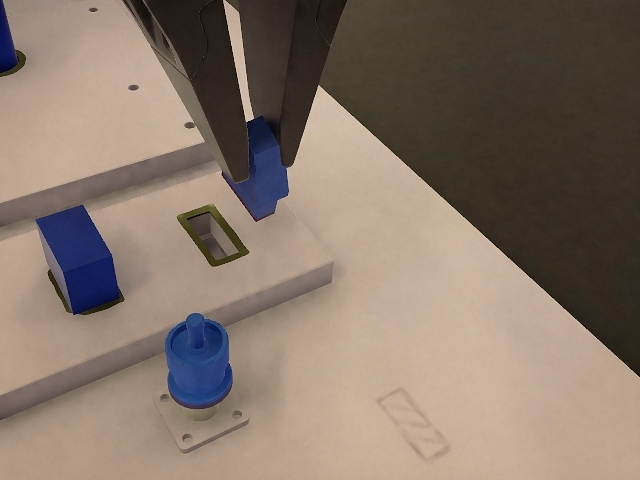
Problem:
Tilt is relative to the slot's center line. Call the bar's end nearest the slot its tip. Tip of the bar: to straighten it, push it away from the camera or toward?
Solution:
Toward

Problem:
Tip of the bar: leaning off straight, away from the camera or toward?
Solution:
Away

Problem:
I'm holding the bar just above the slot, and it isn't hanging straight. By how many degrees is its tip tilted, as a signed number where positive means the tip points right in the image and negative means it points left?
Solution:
-6°

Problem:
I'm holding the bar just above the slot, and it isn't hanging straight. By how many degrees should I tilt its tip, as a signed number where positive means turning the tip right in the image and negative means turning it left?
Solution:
6°

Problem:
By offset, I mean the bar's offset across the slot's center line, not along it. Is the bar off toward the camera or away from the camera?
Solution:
away from the camera

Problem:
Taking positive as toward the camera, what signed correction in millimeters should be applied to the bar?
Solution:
+6.9 mm

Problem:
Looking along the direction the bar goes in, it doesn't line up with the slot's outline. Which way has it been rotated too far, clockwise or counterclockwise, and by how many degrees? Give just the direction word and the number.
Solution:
counterclockwise 6

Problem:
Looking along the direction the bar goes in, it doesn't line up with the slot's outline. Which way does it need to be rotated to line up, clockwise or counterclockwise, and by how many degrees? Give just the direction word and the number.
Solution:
clockwise 6

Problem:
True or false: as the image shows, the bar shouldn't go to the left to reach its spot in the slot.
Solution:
False

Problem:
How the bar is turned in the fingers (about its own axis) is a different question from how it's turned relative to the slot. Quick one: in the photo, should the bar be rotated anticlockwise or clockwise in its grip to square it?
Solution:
It should be rotated clockwise in its grip.

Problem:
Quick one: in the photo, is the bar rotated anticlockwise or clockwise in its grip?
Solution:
It's rotated anticlockwise in its grip.

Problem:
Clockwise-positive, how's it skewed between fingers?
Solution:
-8°
